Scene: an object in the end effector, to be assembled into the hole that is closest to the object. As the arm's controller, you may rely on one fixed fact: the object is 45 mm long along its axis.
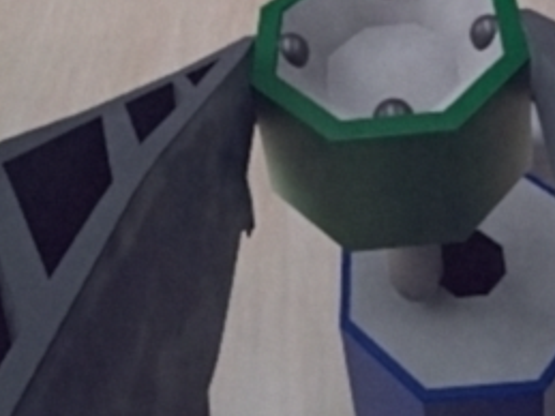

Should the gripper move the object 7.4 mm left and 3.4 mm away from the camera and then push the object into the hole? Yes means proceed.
No. That move goes the wrong way. Shift the object 7.4 mm right and 3.4 mm away from the camera. Then guide it straight in.
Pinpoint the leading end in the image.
(416, 283)
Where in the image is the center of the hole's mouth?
(468, 262)
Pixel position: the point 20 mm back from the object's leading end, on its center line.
(405, 182)
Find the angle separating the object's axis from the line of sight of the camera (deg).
34.1
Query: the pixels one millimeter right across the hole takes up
7.1
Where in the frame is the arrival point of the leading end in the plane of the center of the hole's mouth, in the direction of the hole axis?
(417, 289)
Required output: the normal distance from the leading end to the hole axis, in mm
8.2
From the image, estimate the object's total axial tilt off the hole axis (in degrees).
0.7
